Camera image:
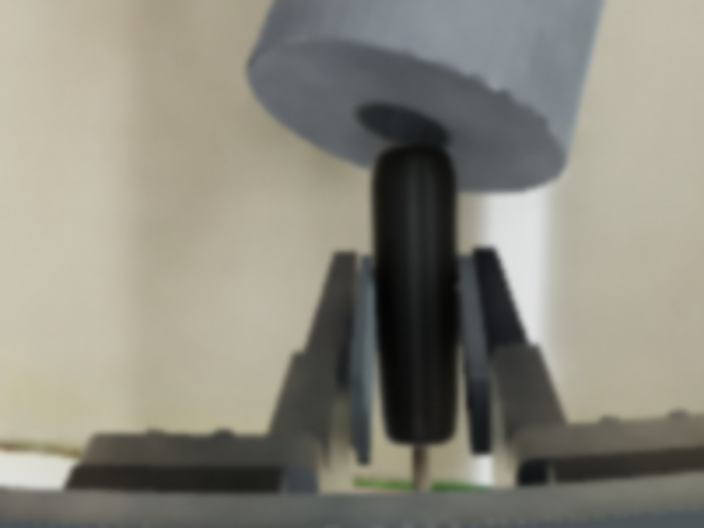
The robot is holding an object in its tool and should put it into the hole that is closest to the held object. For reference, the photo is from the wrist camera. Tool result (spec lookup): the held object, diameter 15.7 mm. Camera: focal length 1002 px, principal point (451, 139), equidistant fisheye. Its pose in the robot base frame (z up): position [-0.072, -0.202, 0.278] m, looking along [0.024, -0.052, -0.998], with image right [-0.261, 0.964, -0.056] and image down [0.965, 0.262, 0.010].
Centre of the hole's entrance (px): (402, 126)
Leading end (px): (412, 148)
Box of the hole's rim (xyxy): [358, 105, 447, 147]
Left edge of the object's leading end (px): (375, 149)
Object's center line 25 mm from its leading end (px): (416, 286)
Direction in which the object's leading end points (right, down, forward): [-0.03, -0.99, 0.16]
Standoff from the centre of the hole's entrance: 3 mm
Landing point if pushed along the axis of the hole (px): (416, 135)
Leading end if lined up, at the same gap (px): (398, 139)
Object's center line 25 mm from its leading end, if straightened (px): (373, 277)
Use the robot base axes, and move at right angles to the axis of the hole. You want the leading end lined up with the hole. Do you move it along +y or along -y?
-y
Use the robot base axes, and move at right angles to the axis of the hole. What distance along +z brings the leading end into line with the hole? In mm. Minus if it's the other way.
+2
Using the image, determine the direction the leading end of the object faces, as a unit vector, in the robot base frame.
[-0.94, -0.29, -0.16]
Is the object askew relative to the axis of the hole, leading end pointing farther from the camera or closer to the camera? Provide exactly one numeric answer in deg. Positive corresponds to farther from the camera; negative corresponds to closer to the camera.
-11
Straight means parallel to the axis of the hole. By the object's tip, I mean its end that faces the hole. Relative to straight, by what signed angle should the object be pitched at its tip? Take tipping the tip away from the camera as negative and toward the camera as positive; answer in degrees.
-11°
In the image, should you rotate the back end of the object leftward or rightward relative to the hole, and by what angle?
Leftward, 18°
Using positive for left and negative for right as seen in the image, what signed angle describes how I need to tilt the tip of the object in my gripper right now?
-18°
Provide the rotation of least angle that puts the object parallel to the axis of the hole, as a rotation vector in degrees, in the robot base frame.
[7, -13, -16]
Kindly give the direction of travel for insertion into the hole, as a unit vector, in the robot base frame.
[-0.92, 0.00, -0.39]
